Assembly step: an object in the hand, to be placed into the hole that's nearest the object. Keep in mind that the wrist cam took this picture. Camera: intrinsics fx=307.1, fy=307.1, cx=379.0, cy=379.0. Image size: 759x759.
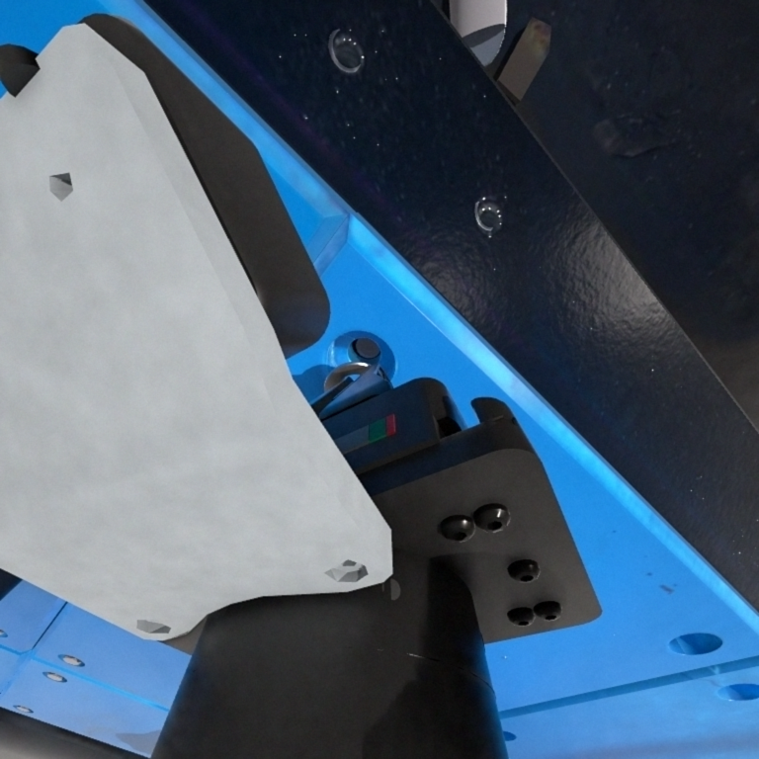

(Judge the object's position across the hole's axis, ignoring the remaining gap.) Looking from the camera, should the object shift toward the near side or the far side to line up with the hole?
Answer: Near side

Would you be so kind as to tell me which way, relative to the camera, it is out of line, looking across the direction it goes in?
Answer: Away from the camera

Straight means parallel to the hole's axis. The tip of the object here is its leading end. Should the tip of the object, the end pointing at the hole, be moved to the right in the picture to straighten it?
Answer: Yes

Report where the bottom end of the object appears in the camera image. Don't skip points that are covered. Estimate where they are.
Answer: [353, 386]

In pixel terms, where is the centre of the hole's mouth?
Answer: [360, 364]

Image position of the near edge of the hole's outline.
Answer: [371, 333]

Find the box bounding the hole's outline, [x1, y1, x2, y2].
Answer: [326, 330, 394, 394]

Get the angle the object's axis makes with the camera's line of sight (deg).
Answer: 35.5 degrees

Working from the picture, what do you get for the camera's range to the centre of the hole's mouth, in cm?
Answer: 17.6 cm

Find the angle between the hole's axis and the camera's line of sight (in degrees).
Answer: 27.1 degrees

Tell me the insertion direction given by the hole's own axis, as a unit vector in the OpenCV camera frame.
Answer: [0.10, -0.47, 0.88]

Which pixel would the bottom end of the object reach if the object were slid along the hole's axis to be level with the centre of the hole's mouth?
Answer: [360, 367]
